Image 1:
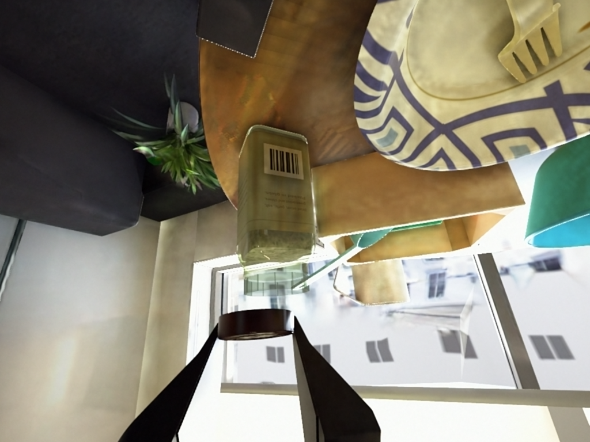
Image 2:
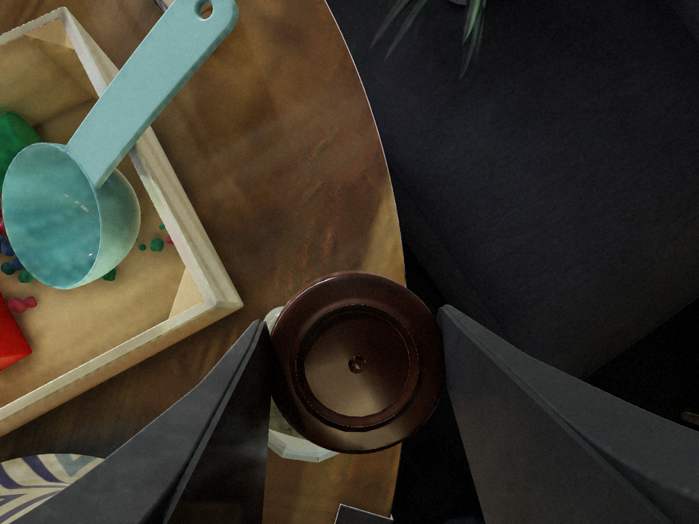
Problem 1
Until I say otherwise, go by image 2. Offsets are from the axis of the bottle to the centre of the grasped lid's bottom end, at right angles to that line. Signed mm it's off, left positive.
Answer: -11.7 mm
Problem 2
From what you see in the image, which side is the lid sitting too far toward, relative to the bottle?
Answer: The right
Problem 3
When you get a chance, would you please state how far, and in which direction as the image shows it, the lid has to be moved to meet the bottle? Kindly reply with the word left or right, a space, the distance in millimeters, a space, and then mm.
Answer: left 11.7 mm
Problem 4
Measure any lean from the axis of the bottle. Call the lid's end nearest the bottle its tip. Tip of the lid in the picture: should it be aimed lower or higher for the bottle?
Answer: lower
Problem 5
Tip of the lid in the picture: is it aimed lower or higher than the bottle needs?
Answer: higher
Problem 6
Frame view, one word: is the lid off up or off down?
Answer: up
